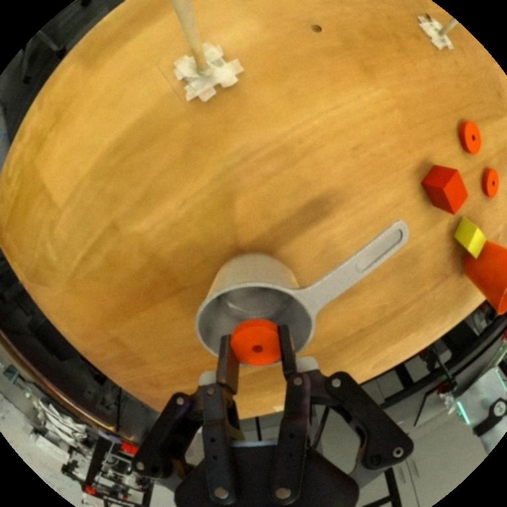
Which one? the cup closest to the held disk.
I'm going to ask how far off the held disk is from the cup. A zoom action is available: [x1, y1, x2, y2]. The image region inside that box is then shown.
[140, 240, 360, 460]
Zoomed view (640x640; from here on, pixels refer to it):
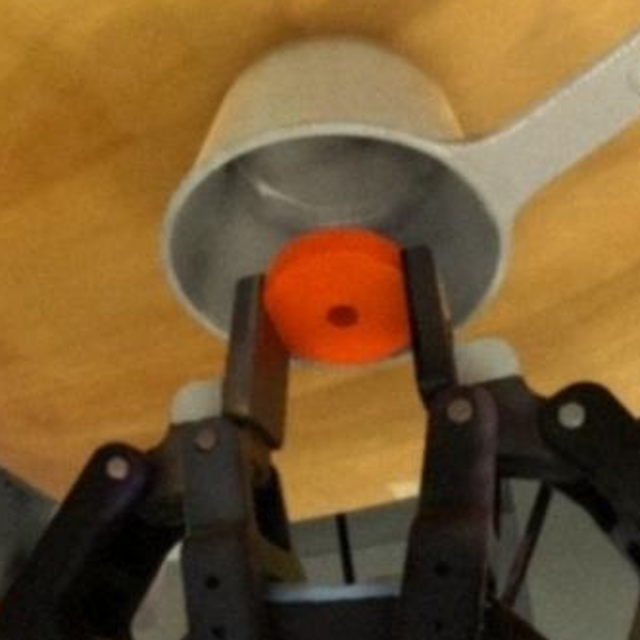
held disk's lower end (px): (342, 287)
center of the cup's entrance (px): (335, 271)
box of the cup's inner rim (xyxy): [170, 135, 500, 364]
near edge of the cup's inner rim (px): (334, 134)
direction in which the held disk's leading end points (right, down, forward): [0.04, -0.33, 0.94]
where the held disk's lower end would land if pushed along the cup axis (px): (342, 274)
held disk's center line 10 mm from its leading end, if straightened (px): (342, 318)
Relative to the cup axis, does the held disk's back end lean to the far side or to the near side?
near side
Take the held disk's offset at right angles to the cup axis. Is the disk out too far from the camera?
Yes
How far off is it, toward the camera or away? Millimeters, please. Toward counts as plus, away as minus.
-1.1 mm
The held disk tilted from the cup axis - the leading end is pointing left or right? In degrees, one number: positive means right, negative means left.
1.6
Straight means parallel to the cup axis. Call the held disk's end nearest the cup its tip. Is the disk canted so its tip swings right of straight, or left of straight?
Right
